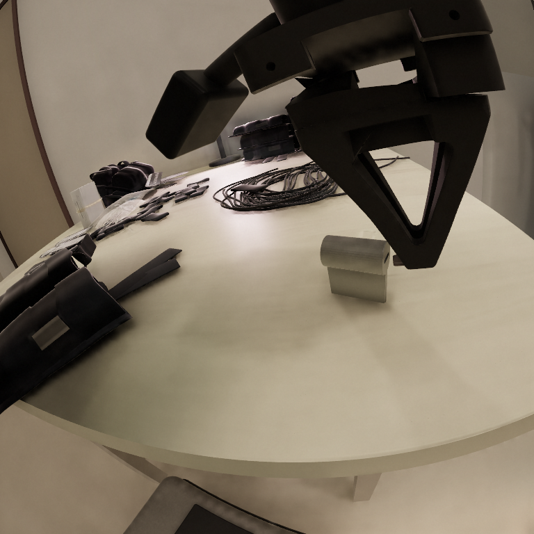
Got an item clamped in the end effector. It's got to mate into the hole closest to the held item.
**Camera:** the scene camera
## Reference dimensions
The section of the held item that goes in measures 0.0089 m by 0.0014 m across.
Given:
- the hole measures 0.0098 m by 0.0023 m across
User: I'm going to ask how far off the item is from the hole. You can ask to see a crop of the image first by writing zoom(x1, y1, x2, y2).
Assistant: zoom(330, 210, 430, 310)
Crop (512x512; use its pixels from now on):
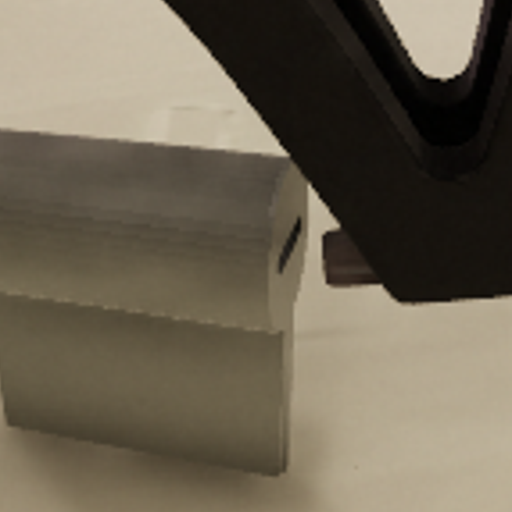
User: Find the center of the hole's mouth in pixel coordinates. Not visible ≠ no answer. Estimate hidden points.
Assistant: [289, 245]
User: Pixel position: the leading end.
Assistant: [321, 258]
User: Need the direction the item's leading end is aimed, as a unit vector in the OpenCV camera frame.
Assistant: [-0.85, 0.08, 0.52]
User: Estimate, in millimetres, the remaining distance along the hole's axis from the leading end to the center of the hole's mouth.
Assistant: 3.7 mm
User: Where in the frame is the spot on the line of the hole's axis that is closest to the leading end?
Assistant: [325, 250]
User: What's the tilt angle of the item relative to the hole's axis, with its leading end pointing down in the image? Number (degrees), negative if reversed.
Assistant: 12
